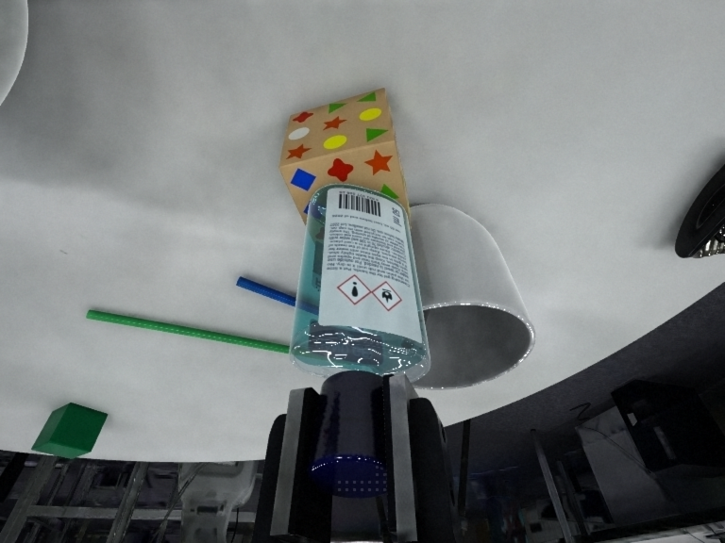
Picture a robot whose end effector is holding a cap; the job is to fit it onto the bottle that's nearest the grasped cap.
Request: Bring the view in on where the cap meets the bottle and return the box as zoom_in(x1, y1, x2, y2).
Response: zoom_in(230, 300, 460, 530)
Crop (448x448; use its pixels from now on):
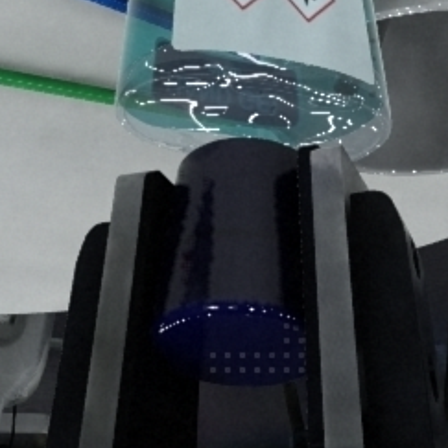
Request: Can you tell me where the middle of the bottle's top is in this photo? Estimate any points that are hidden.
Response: [257, 148]
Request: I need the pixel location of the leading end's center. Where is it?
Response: [248, 181]
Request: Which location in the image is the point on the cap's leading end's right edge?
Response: [321, 183]
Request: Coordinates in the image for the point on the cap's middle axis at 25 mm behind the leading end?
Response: [238, 340]
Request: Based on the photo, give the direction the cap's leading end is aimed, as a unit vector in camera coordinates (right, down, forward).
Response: [0.05, -0.61, 0.79]
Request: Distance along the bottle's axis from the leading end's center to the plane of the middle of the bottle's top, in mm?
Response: 6 mm
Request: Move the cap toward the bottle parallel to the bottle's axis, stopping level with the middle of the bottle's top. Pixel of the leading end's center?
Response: [248, 147]
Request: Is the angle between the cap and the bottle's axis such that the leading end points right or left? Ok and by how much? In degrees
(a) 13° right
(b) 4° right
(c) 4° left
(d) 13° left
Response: b
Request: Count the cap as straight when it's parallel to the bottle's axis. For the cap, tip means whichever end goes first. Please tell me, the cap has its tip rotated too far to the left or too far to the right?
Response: Too far to the right.
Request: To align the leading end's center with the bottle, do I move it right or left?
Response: right
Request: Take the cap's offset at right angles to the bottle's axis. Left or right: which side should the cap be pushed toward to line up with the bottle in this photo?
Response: right
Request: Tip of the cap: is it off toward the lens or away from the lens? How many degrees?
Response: Away from the lens, 10°
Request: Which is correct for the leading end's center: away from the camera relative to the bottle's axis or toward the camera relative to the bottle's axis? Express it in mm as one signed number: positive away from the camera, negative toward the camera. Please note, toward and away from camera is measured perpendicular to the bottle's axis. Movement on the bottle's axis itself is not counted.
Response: 0
